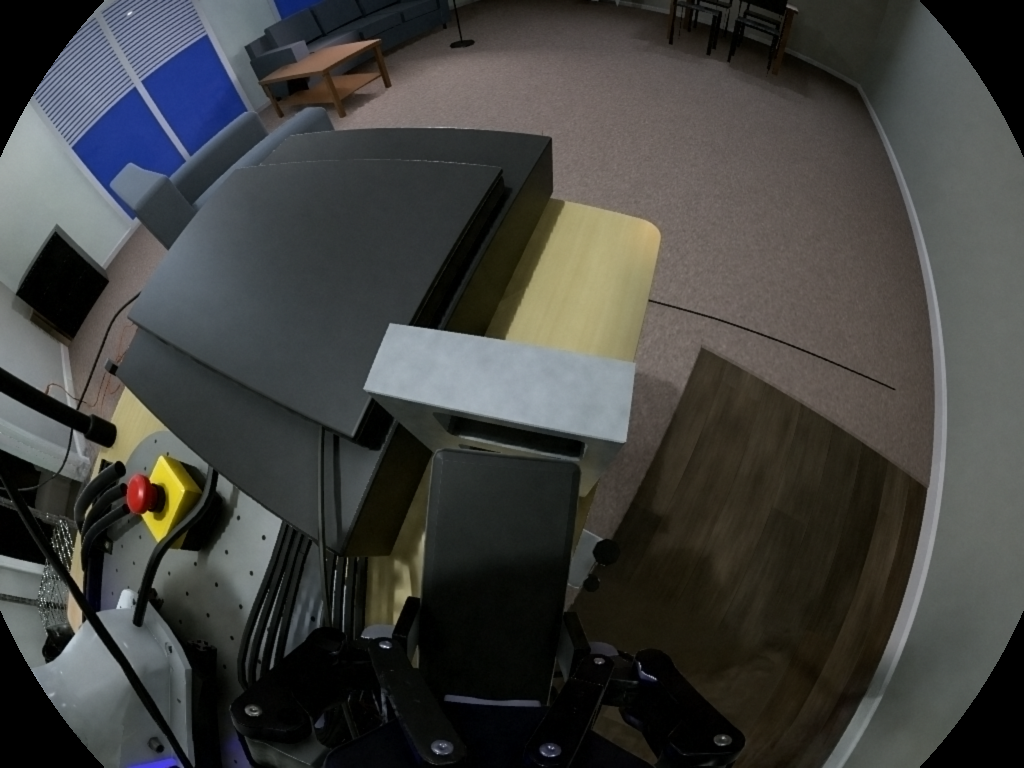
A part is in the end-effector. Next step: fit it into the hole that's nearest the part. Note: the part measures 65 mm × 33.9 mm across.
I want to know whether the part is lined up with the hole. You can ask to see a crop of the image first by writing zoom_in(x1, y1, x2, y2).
zoom_in(260, 240, 710, 690)
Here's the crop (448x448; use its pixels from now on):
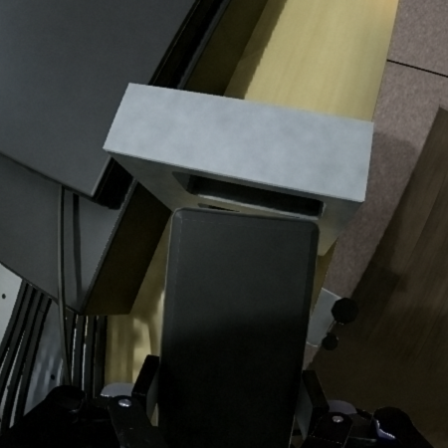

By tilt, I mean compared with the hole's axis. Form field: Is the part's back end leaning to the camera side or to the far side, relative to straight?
The back end leans 13° to the far side.

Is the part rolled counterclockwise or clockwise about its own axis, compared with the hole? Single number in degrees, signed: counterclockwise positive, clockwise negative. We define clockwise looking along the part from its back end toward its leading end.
-11

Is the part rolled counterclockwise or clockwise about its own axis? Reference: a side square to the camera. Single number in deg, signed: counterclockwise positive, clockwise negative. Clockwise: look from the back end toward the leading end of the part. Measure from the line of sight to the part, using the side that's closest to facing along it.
-3

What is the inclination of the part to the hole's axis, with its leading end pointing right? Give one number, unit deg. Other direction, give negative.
-8

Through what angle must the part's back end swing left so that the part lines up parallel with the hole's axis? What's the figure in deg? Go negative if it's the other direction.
8
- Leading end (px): [246, 213]
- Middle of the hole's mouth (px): [249, 197]
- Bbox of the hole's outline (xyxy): [167, 169, 327, 221]
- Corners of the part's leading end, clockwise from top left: [175, 205], [183, 205], [305, 218], [320, 220]
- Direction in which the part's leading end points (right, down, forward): [0.10, -0.98, 0.16]
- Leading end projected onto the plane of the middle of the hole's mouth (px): [249, 199]
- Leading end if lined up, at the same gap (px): [245, 211]
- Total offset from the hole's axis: 0.0031 m
